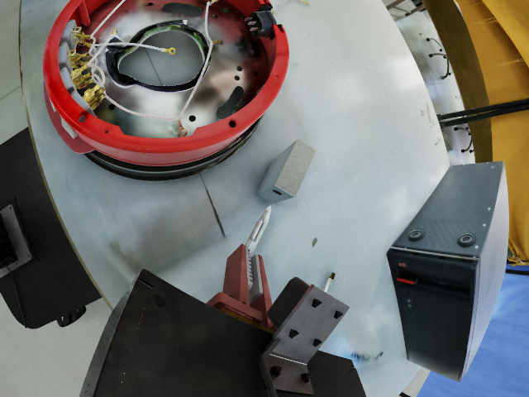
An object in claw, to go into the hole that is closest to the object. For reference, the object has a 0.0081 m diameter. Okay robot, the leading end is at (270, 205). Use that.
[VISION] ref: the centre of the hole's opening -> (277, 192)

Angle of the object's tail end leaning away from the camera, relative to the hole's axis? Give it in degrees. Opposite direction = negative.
-11
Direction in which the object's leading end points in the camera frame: [0.43, -0.81, 0.41]
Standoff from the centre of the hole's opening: 13.2 mm
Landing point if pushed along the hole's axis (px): (277, 192)
